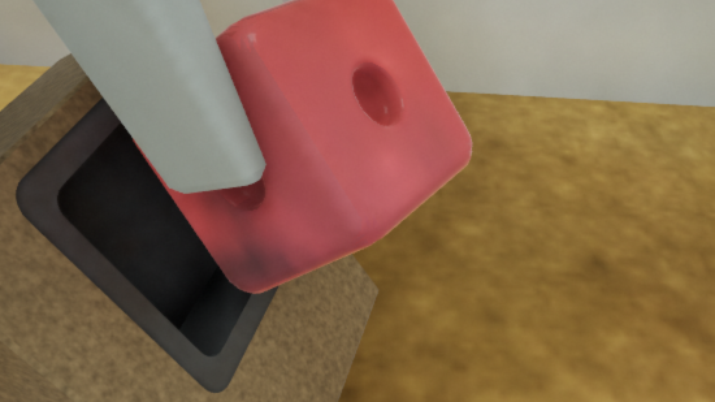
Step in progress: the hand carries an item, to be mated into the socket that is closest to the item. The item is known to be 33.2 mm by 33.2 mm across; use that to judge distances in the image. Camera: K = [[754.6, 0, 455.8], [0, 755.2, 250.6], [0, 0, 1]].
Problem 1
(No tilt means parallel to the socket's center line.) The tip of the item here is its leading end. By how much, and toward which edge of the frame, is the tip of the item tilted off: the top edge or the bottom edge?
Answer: 7.3° toward the bottom edge
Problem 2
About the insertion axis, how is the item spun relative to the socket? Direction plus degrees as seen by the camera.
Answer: CW 17.7°
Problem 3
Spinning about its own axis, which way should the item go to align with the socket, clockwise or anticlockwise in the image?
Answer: It should go anticlockwise.
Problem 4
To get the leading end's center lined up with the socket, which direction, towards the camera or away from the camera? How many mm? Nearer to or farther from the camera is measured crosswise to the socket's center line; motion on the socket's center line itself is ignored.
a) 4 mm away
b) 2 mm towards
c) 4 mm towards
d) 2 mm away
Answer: c
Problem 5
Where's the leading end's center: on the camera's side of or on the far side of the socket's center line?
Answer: far side
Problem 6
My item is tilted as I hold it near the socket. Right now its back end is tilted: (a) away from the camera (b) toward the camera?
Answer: b
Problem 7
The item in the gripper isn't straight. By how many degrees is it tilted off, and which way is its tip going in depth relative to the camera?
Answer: 11.4°, tip away from the camera
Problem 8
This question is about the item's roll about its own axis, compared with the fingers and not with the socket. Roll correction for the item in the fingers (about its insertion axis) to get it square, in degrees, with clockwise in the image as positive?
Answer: -2.4°
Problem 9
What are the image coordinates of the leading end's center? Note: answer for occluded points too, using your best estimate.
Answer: (248, 174)
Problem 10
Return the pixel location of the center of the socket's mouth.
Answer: (190, 213)
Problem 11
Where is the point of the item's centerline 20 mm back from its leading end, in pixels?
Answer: (322, 129)
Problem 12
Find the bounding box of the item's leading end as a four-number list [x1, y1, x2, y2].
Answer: [113, 61, 353, 303]
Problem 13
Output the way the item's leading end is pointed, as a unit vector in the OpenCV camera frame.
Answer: [-0.73, 0.28, 0.62]
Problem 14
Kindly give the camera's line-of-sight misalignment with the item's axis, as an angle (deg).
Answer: 40.4
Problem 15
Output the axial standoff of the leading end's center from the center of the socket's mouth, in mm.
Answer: 12
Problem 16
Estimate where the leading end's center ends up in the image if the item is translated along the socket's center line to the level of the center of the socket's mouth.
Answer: (198, 192)
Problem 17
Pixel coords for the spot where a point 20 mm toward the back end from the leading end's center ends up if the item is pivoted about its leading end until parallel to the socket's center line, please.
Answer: (343, 139)
